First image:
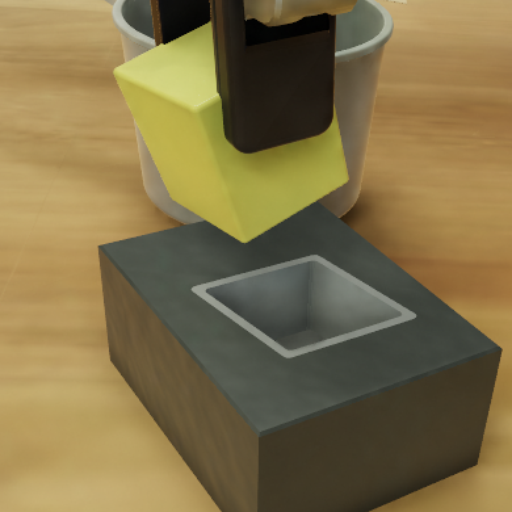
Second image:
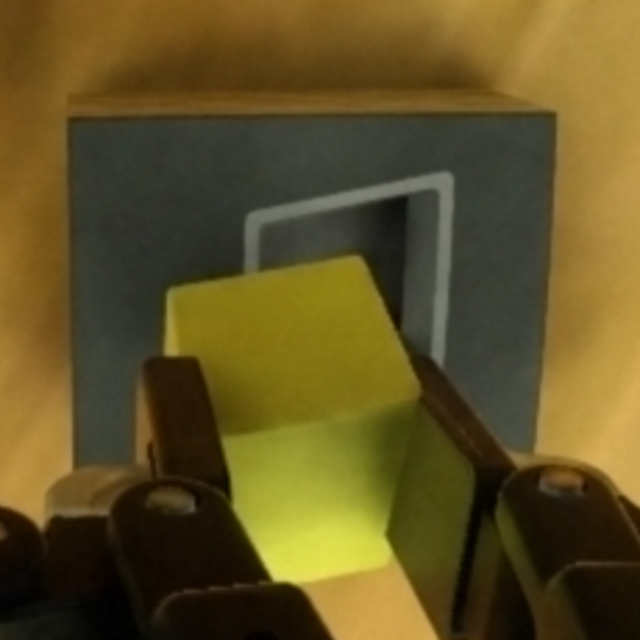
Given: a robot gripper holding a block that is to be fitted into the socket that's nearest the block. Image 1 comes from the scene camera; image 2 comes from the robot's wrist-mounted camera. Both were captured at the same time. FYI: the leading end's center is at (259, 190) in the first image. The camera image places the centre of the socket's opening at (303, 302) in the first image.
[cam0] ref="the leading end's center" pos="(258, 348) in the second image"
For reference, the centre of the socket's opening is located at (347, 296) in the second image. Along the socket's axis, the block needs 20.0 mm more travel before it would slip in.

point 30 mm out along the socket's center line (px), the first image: (309, 179)
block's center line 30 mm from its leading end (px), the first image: (218, 71)
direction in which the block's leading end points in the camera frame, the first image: [0.21, 0.62, 0.76]
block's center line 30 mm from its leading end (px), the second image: (290, 490)
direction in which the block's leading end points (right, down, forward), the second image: [0.00, -0.51, 0.86]
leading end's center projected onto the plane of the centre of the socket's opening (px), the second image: (241, 311)
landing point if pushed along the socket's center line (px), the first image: (257, 268)
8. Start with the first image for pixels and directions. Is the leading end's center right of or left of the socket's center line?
left
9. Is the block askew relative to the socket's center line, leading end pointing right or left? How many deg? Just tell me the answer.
right, 16 degrees
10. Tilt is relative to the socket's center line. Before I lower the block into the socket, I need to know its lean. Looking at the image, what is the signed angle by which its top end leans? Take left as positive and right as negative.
16°
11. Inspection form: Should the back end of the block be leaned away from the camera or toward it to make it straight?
The back end should be leaned 11° away from the camera.
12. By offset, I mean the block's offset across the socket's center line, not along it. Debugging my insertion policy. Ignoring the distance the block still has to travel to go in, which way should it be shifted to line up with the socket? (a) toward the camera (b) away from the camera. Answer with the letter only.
a
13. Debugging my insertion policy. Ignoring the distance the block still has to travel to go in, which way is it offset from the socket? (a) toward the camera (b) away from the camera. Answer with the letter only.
b
